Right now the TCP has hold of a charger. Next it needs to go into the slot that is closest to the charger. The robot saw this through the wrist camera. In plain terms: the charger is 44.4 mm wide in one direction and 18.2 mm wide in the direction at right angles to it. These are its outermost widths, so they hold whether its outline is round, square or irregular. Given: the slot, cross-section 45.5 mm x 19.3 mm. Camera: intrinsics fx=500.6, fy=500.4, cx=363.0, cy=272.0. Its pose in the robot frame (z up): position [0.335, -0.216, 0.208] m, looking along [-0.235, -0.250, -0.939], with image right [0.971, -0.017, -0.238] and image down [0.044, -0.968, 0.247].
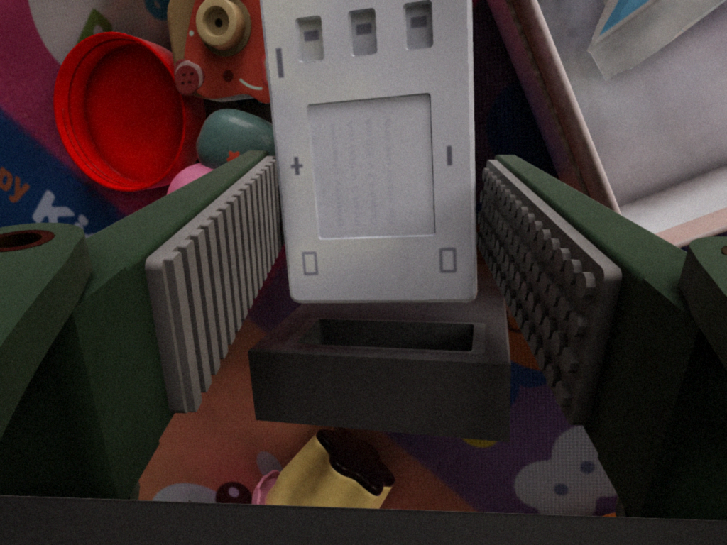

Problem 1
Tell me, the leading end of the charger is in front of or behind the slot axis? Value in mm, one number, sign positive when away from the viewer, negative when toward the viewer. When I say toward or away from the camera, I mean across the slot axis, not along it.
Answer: -7.6

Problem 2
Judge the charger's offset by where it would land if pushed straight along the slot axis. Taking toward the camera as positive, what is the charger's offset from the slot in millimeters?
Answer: 7.6 mm

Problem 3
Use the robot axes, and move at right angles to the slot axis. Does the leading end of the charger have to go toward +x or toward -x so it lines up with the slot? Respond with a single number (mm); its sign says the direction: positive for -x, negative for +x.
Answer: 1.8

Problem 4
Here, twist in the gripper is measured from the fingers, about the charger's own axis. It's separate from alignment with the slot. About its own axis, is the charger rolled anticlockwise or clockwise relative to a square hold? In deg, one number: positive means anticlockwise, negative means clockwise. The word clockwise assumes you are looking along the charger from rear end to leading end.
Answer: -10

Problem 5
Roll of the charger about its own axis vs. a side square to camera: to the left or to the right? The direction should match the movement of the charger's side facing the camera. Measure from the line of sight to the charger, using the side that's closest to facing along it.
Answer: left

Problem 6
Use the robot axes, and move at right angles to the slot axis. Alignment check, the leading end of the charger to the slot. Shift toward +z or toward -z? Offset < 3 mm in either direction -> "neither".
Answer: -z

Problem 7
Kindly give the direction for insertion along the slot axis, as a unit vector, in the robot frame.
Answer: [0.04, -1.00, 0.00]

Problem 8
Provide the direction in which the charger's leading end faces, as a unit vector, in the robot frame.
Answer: [0.06, -1.00, 0.02]

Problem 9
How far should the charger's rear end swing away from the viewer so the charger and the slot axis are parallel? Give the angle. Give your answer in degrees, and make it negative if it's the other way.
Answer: -1

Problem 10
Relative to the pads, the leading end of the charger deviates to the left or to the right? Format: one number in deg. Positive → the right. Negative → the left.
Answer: 5

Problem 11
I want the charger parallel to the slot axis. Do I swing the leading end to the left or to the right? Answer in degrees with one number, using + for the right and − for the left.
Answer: -1

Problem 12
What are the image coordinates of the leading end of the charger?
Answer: (386, 293)

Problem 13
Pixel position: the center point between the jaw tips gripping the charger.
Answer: (380, 202)

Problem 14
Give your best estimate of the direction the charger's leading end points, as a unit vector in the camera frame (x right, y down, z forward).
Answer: [0.07, 0.97, 0.22]

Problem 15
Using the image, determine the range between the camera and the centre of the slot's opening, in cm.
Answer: 13.7 cm

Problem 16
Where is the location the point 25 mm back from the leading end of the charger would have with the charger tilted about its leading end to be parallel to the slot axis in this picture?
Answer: (381, 192)
